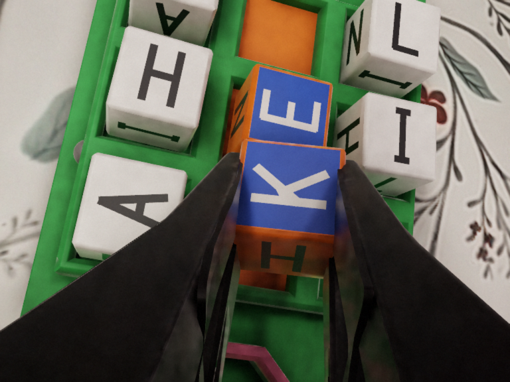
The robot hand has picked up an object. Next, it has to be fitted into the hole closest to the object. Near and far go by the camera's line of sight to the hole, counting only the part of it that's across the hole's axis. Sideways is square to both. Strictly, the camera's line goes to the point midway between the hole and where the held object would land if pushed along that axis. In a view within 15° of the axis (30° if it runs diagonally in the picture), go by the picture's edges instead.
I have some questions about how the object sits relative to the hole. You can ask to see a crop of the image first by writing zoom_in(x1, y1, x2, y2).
zoom_in(100, 132, 350, 382)
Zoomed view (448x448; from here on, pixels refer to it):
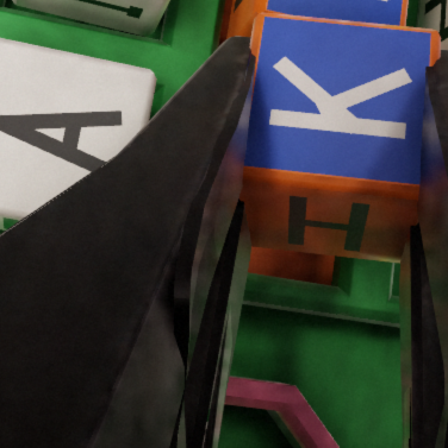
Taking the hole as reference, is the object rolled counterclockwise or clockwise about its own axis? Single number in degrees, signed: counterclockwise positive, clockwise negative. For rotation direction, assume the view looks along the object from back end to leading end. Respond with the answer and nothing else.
-1
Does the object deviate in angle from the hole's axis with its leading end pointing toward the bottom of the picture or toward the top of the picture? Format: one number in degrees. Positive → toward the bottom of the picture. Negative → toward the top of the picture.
+21
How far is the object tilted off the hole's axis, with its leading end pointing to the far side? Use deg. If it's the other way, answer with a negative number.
+7
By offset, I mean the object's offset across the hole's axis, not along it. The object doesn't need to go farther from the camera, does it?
No, it doesn't.
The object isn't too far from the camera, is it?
Yes, it is.
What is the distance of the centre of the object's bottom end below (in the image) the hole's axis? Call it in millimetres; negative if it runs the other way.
+1.0
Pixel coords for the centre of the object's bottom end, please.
[330, 178]
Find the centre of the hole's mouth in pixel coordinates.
[277, 194]
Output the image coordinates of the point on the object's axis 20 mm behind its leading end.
[340, 96]
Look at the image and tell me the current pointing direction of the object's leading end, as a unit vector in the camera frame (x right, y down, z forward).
[0.00, 0.48, 0.88]
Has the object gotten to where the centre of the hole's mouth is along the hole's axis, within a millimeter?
No
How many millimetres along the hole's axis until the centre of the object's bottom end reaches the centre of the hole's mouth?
16.6 mm
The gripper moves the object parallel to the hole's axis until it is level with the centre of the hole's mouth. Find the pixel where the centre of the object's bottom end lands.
[291, 195]
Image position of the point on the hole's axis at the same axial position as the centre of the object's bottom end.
[314, 176]
